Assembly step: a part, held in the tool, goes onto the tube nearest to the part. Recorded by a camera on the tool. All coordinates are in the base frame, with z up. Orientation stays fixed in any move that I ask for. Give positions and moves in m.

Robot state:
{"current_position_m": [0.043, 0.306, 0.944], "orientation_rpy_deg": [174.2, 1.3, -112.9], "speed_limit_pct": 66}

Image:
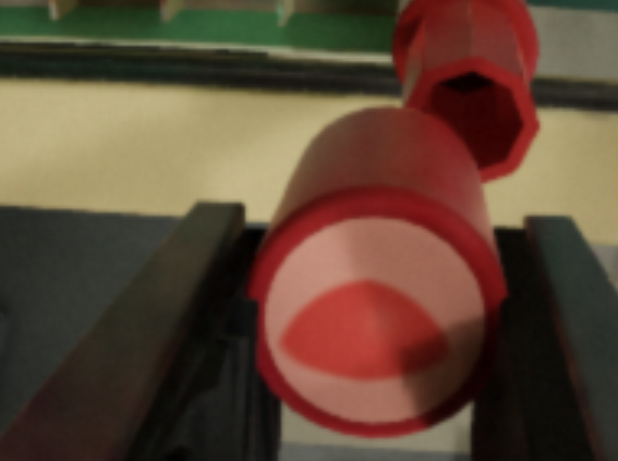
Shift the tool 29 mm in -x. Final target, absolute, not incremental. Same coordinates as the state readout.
[0.014, 0.306, 0.944]
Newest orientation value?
[174.2, 1.3, -112.9]
